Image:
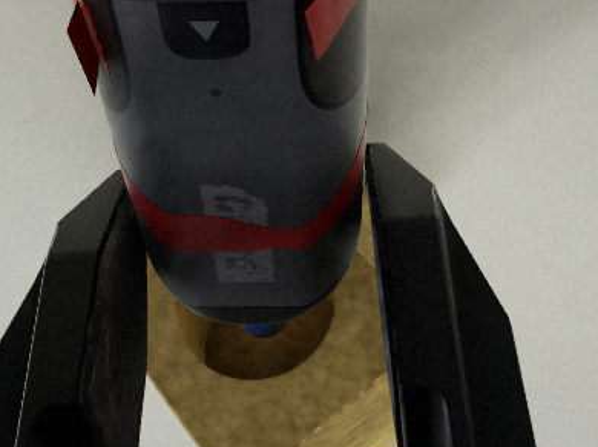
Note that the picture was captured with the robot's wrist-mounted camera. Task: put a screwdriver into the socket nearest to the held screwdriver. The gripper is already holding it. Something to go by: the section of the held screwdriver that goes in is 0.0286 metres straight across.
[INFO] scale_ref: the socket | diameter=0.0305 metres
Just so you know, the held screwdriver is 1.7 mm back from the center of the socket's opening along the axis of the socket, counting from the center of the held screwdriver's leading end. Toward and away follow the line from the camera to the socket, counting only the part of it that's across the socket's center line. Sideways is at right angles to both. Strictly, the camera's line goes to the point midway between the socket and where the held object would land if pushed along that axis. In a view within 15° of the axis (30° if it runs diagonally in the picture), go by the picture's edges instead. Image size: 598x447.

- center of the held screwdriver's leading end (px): [263, 312]
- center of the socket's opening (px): [254, 301]
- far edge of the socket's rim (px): [223, 235]
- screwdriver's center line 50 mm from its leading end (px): [246, 166]
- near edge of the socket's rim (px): [287, 372]
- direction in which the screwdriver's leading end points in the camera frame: [0.05, 0.58, 0.82]
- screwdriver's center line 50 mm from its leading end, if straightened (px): [207, 193]

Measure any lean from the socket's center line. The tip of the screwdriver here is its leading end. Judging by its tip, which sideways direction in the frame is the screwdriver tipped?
Left

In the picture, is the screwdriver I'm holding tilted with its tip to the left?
Yes

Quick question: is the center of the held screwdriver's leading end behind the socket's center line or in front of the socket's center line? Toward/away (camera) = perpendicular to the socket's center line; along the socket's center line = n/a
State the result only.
in front

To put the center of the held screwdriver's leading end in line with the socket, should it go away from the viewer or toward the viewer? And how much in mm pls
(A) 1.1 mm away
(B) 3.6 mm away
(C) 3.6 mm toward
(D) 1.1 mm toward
B

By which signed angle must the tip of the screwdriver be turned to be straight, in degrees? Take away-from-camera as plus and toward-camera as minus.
+2°

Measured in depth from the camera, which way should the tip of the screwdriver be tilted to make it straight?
Away from the camera

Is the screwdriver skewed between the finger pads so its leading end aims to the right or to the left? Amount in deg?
left, 3°
